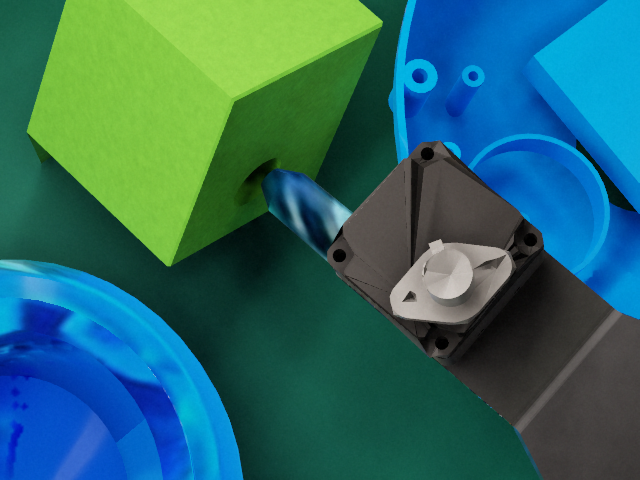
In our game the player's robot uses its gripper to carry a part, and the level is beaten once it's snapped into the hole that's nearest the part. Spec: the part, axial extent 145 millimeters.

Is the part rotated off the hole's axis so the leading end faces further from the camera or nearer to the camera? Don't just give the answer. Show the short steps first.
Leading end at [269, 177]
10 mm back along its center line: [299, 202]
If it were straight, that would be at [299, 205]
The difference has a component of 1.4 px nearer to the camera
At about 1.43 px/mm, that's 1.4 / 1.43 = 1.0 mm
Its tail end leans asin(1.0 / 10) = 6° that way, so its leading end points further from the camera
=> Further
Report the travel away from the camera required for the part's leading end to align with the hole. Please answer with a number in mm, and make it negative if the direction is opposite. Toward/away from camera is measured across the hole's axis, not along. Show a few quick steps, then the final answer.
Leading end at [269, 177], hole at [257, 182]
Gap along the axis ≈ 2.6 mm
Pushed straight in, it lands at [262, 170]
Its miss has a component of 4.2 px nearer to the camera
Scale that way ≈ 1.5 px/mm
Offset = 4.2 / 1.5 = 2.8 mm
=> 2.8
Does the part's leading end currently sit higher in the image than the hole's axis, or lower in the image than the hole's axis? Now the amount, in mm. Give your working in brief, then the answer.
Leading end at [269, 177], hole at [257, 182]
Gap along the axis ≈ 2.6 mm
Pushed straight in, it lands at [262, 170]
Its miss has a component of 11.7 px toward the top of the picture
Scale that way ≈ 4.27 px/mm
Offset = 11.7 / 4.27 = 2.7 mm
=> 2.7 mm higher
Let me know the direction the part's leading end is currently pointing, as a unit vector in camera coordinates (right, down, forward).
[-0.70, -0.59, 0.41]
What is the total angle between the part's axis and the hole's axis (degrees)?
6
